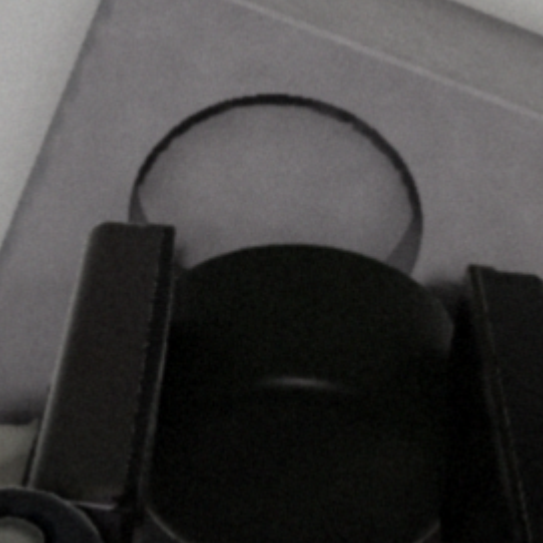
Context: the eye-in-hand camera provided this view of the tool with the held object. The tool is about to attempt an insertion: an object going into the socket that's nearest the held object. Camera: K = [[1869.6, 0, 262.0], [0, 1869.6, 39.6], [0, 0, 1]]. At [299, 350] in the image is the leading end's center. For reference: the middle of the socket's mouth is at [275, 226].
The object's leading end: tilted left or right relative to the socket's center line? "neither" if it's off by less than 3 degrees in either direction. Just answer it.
neither
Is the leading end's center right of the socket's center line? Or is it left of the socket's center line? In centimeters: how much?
right, 0.28 cm
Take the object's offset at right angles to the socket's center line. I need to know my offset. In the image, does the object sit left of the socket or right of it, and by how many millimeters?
Right of it, 2.8 mm
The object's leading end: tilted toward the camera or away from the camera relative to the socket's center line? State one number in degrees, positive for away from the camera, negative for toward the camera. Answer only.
-16
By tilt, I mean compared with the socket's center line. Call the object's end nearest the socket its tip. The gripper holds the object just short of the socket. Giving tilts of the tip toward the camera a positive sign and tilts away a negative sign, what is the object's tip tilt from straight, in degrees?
+16°
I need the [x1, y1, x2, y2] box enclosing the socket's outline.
[129, 94, 422, 349]
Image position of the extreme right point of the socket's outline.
[423, 232]
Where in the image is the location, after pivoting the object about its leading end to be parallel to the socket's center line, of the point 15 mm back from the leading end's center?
[295, 453]
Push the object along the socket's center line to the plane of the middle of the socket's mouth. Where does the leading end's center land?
[302, 224]
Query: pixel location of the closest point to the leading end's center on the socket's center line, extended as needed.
[268, 352]
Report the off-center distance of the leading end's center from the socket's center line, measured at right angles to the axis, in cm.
0.28 cm
